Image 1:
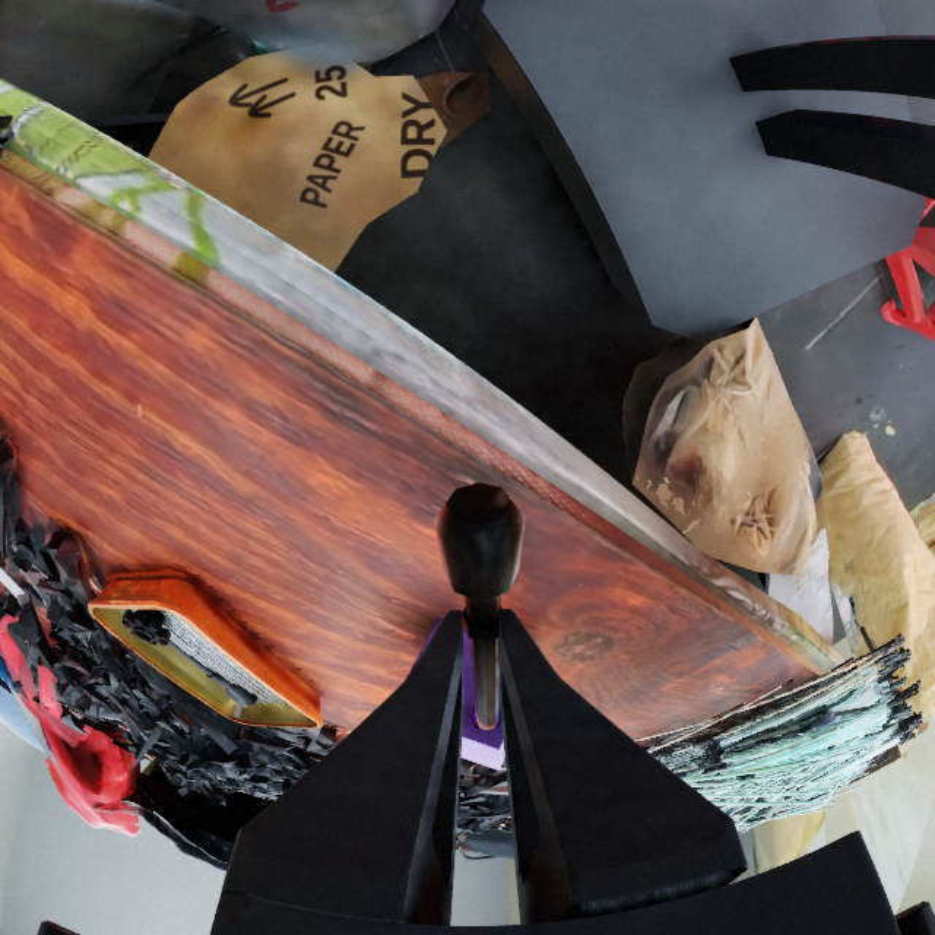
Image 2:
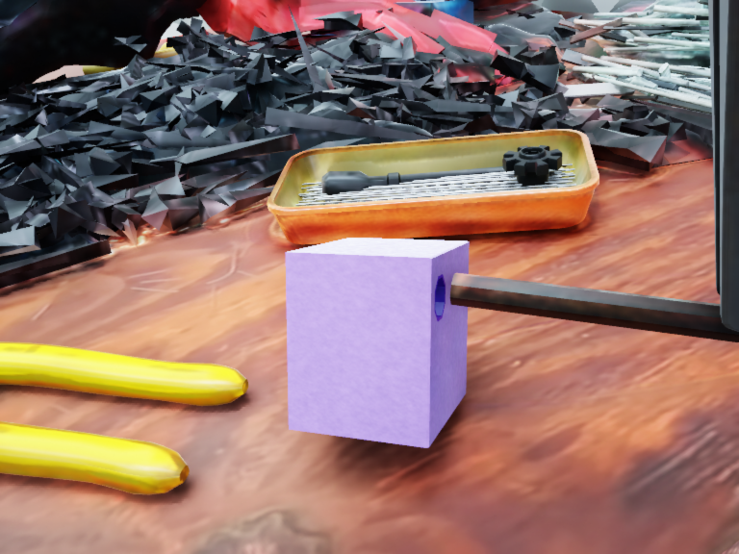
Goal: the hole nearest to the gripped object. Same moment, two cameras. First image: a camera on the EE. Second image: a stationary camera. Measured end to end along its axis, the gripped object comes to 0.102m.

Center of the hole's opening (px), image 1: (486, 716)
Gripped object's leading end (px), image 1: (487, 721)
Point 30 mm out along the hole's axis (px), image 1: (484, 686)
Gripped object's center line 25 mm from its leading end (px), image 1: (486, 691)
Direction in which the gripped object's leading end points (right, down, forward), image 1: [0.05, 0.81, 0.58]
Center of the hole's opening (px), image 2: (440, 297)
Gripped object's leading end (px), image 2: (453, 288)
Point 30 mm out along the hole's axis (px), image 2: (570, 305)
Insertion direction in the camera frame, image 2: [-0.94, -0.05, 0.33]
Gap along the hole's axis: 3.5 mm
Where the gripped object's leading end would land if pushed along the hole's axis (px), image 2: (439, 287)
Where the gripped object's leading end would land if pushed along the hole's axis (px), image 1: (487, 724)

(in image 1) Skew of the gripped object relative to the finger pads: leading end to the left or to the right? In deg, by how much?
1.2° right

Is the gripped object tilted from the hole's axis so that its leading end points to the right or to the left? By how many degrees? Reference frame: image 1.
0.5° left

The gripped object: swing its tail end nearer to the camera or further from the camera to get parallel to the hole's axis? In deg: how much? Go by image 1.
4.4° nearer

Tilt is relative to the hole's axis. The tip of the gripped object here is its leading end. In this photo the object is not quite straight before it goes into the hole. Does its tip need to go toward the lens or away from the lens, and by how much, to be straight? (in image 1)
Away from the lens, 4.4°

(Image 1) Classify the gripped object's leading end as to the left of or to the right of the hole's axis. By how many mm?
0.1 mm right

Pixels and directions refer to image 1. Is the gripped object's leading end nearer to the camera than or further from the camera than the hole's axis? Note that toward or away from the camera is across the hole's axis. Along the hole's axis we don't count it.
Nearer

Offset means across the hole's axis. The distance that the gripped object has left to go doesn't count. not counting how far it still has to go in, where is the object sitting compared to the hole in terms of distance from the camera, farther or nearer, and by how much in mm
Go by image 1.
nearer, 2.9 mm
